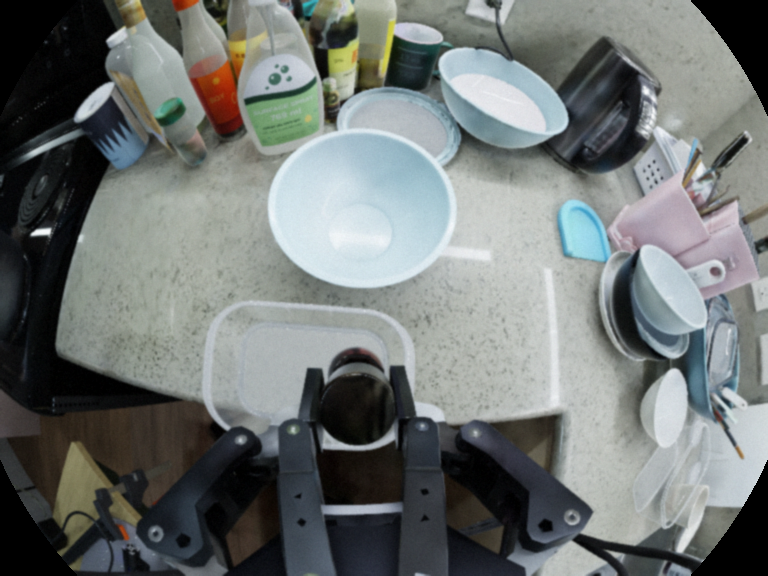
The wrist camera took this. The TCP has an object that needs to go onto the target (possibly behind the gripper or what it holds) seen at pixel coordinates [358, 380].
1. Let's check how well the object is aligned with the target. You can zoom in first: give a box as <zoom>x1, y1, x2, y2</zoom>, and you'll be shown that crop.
<zoom>270, 340, 410, 480</zoom>
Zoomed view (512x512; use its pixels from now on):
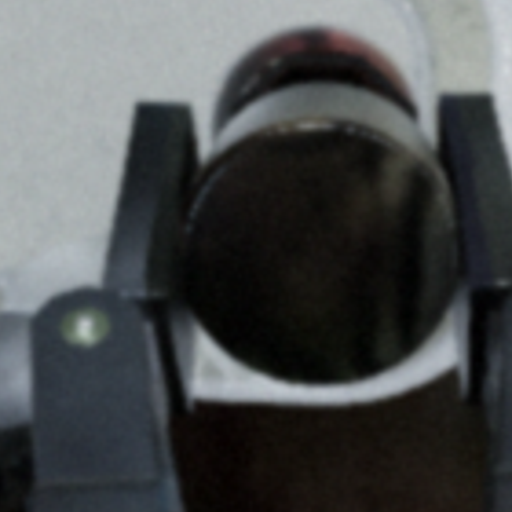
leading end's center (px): (322, 202)
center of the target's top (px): (324, 146)
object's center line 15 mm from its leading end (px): (321, 235)
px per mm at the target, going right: 6.9
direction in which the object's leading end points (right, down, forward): [-0.07, 0.09, 0.99]
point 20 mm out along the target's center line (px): (327, 153)

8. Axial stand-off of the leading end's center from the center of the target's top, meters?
Unclear when looking along the axis: probably 0.000 to 0.014 m. A look from the side would settle it.
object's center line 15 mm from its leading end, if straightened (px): (325, 214)
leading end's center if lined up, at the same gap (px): (325, 148)
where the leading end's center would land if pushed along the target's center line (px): (321, 198)

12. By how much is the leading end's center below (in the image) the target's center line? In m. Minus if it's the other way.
0.008

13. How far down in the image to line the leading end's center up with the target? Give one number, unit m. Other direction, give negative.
-0.008

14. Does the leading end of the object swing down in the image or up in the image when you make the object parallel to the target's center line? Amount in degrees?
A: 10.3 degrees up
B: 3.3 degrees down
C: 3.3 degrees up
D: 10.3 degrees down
D

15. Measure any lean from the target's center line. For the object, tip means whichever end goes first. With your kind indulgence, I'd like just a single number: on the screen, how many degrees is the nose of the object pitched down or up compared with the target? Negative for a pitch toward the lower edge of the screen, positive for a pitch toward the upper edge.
+10.3°

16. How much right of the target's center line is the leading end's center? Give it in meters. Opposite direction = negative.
0.000
